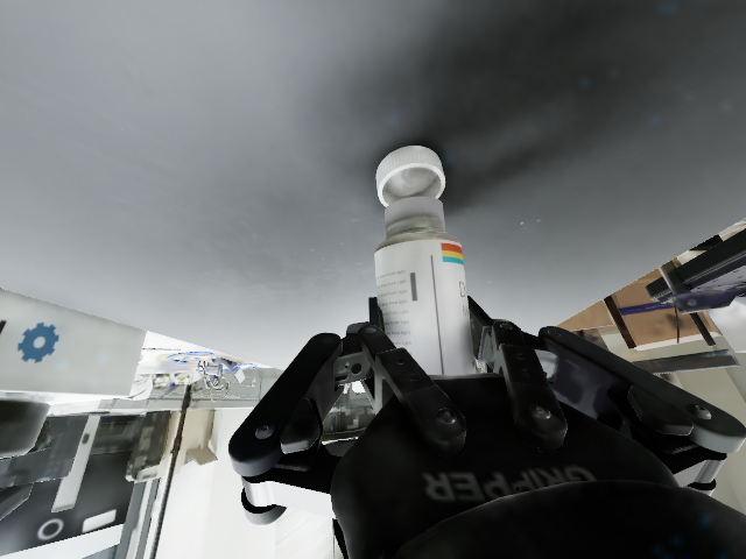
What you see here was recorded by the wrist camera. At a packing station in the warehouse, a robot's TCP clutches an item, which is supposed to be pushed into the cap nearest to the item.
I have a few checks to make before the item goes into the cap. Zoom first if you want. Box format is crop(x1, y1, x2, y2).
crop(260, 90, 560, 390)
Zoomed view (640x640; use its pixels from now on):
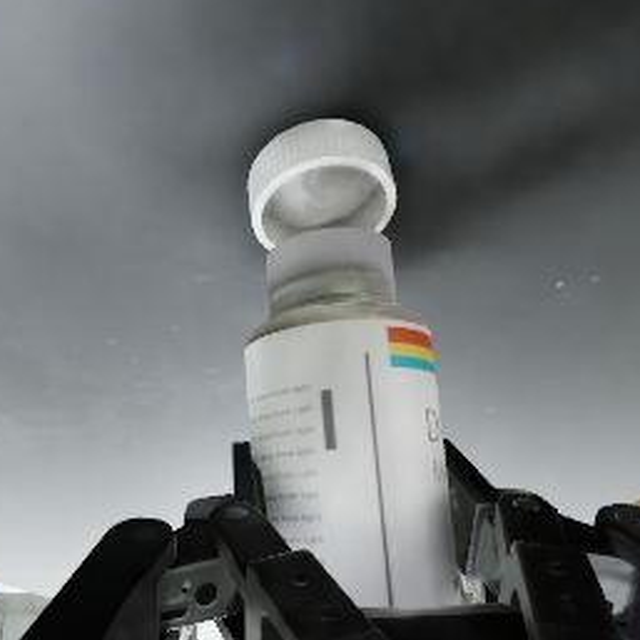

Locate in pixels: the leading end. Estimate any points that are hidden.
(327, 255)

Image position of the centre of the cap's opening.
(323, 214)

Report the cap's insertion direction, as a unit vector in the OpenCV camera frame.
[-0.08, -0.90, 0.43]

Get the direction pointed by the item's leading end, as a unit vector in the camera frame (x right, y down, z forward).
[-0.06, -0.98, 0.16]

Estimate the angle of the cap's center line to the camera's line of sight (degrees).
48.1°

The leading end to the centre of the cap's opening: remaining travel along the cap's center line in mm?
7.6 mm

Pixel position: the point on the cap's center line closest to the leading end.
(327, 236)

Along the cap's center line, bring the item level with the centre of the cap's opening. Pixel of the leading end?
(323, 234)

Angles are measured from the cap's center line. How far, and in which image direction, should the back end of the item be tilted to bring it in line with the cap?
5.0° to the right

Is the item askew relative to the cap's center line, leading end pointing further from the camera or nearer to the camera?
Nearer

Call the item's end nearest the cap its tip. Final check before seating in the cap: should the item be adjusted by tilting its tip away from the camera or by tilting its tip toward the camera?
It should be adjusted by tilting its tip 15.4° away from the camera.

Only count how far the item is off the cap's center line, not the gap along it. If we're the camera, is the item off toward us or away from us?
away from us

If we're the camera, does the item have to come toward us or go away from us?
toward us
